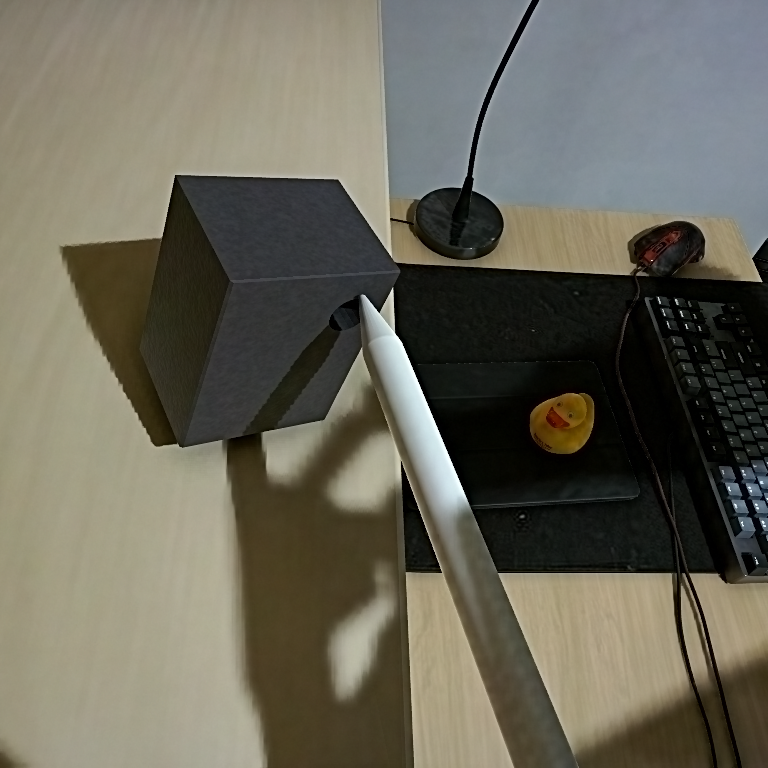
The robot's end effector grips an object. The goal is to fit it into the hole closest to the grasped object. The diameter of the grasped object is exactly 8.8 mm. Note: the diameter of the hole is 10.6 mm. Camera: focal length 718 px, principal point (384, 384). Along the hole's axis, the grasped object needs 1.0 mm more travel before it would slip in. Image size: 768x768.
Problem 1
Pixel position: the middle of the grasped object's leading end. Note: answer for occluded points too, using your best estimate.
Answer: (361, 296)
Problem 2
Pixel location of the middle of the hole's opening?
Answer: (349, 315)
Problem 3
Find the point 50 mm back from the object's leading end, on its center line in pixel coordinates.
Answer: (432, 477)
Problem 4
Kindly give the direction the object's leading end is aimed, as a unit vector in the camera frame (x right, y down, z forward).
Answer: [-0.29, -0.75, 0.59]
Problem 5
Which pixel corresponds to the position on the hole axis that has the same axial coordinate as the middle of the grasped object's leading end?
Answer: (351, 318)
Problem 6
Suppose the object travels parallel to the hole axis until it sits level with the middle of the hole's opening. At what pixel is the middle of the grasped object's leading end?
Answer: (359, 293)
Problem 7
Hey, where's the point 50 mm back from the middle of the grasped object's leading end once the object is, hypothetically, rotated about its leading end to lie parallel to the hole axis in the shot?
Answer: (474, 474)
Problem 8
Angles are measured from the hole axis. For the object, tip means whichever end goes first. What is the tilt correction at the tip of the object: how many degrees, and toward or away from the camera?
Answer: 9° toward the camera
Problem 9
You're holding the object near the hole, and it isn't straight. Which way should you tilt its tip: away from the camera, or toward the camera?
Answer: toward
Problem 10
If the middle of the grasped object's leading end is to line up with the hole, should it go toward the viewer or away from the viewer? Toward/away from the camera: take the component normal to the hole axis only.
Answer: Away
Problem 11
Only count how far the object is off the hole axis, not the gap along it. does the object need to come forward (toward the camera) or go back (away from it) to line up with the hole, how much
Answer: back, 5.5 mm
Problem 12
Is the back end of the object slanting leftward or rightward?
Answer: It slants leftward.
